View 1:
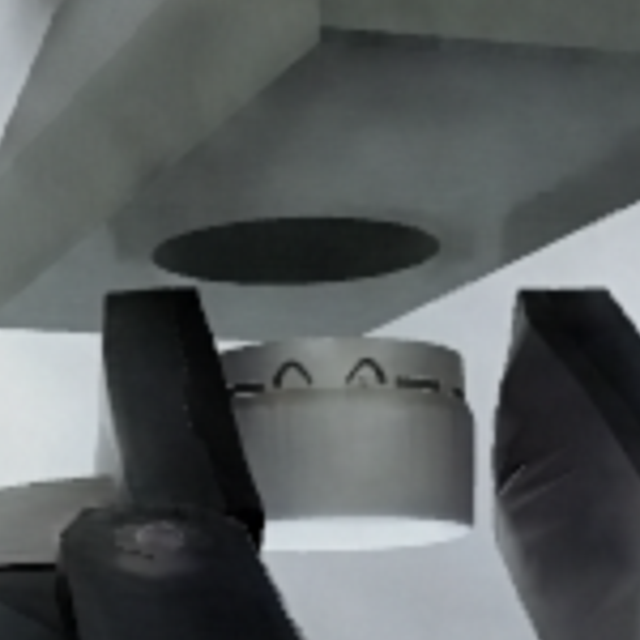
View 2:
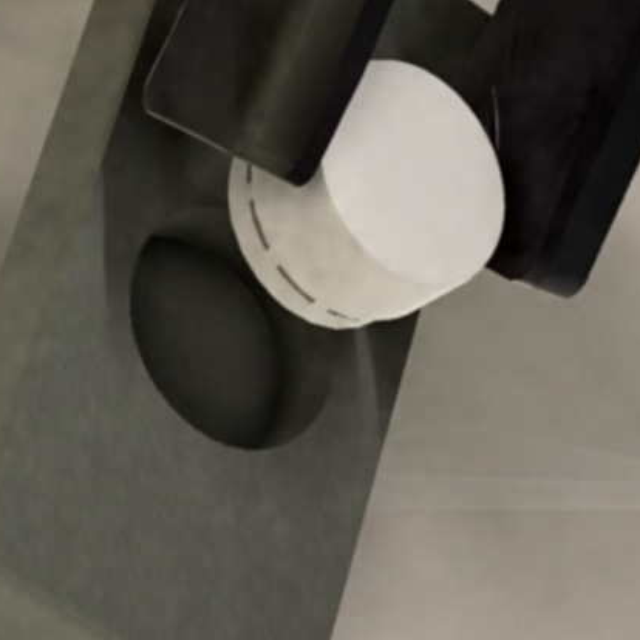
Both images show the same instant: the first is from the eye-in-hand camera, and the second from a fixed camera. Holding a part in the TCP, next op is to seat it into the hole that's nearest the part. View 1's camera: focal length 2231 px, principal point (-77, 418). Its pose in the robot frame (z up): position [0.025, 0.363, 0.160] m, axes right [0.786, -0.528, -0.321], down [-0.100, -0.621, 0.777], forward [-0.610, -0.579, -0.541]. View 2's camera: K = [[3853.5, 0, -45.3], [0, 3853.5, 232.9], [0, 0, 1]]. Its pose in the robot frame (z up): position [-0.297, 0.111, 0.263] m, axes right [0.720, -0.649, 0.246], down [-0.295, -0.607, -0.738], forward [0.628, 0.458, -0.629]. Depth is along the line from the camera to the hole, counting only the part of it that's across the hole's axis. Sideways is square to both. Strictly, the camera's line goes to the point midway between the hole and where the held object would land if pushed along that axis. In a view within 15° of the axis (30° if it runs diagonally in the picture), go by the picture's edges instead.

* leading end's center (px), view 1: (325, 362)
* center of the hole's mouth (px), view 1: (294, 253)
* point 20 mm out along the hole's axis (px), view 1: (300, 496)
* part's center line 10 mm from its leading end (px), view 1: (330, 490)
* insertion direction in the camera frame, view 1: [0.00, -0.99, 0.17]
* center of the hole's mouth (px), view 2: (233, 327)
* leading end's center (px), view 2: (318, 220)
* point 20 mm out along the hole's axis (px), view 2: (370, 258)
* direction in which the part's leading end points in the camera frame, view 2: [-0.55, 0.31, 0.77]
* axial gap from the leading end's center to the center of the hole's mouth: 10.6 mm
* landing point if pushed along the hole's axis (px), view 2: (247, 257)
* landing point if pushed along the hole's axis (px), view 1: (322, 230)

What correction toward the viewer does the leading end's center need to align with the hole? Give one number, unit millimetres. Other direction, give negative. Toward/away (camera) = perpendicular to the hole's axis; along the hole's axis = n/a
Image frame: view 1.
-7.3

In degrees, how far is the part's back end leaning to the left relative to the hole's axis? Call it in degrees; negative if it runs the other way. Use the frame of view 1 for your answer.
0

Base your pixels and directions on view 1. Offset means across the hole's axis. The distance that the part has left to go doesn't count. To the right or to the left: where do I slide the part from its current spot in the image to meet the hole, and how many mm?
To the left, 2.3 mm

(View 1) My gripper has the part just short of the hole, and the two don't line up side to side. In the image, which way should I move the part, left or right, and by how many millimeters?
Left, 2.3 mm

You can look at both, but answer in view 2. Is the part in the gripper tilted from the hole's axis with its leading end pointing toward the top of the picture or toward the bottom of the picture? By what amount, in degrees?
0 degrees

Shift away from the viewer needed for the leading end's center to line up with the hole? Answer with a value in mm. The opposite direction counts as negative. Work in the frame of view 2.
-5.6

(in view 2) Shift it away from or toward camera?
Toward
